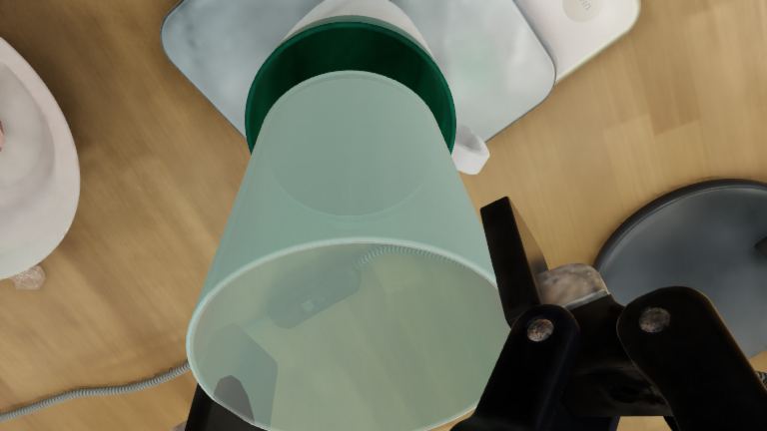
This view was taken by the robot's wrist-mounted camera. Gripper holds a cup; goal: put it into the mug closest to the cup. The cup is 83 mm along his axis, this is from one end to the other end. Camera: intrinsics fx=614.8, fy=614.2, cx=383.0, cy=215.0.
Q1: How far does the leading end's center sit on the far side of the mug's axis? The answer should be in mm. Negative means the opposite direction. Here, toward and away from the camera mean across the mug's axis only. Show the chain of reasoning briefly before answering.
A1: Leading end at [350, 148], mug at [350, 130]
Gap along the axis ≈ 16.9 mm
Pushed straight in, it lands at [352, 130]
Its miss has a component of 0.4 px towards the camera
Scale that way ≈ 2.68 px/mm
Offset = 0.4 / 2.68 = 0.1 mm
Answer: -0.1
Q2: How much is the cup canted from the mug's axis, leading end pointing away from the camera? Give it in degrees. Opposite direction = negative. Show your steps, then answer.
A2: If it were straight, the cup would be seen about 22° from end-on
It's seen about 36° from end-on
Its rear end leans 36 - 22 = 14° away from the camera, so its leading end points towards the camera
Answer: -14
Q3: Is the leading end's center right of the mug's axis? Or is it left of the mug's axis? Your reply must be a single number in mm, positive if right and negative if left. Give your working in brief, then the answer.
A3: Leading end at [350, 148], mug at [350, 130]
Gap along the axis ≈ 16.9 mm
Pushed straight in, it lands at [352, 130]
Its miss has a component of 1.3 px right
Scale that way ≈ 2.85 px/mm
Offset = 1.3 / 2.85 = 0.5 mm
Answer: 0.5
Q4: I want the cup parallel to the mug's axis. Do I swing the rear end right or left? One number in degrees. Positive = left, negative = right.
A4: 4
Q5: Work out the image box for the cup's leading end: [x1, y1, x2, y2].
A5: [260, 68, 439, 215]
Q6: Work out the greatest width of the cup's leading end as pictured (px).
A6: 179 px
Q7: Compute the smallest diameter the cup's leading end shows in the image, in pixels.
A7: 146 px
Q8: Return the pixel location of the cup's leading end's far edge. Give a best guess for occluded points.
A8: [342, 215]
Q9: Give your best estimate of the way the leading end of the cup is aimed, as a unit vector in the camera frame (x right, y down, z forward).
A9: [-0.06, -0.67, 0.74]
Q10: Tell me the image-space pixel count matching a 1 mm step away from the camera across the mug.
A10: 2.7
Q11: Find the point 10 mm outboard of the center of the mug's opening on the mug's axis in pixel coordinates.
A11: [349, 141]
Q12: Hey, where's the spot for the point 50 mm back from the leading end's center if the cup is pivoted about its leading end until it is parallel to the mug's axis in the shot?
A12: [343, 222]
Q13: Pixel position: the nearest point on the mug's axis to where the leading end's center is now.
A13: [349, 149]
